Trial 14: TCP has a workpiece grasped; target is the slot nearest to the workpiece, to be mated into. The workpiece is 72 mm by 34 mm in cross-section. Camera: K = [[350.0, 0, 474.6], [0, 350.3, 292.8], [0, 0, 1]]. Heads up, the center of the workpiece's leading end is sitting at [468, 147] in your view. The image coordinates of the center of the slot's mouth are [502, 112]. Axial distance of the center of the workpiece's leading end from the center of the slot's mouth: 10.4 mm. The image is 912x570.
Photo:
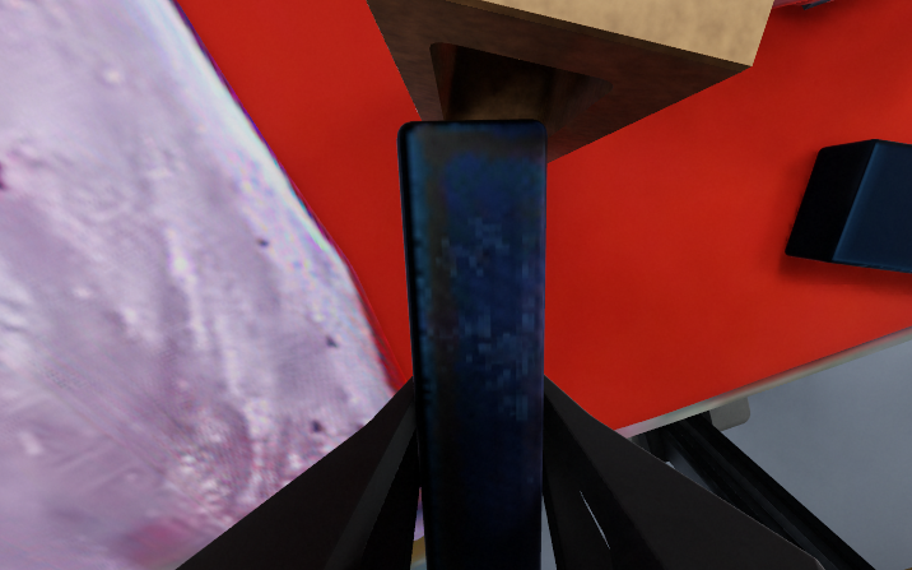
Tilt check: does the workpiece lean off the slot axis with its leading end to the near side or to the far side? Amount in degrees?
Far side, 2°
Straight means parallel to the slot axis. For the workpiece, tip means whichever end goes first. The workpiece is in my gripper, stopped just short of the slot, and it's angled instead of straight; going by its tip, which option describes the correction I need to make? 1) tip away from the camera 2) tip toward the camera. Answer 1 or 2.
2
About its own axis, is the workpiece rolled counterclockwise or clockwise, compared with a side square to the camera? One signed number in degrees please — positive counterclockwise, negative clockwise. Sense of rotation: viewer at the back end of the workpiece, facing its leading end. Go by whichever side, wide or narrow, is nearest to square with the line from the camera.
-2
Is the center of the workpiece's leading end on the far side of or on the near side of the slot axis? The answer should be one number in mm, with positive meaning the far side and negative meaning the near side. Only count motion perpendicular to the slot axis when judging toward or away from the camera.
+5.7
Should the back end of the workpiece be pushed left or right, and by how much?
Left, 12°
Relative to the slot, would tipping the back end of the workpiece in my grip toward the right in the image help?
No
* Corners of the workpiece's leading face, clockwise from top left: [396, 117], [547, 114], [505, 163], [426, 165]
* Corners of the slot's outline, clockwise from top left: [427, 38], [621, 83], [537, 146], [445, 126]
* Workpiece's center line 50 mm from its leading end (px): [473, 303]
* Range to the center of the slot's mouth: 11.4 cm
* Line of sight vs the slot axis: 76°
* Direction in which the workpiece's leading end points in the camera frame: [-0.03, -0.98, -0.21]
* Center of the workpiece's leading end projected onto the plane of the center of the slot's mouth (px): [474, 111]
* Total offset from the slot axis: 10.1 mm
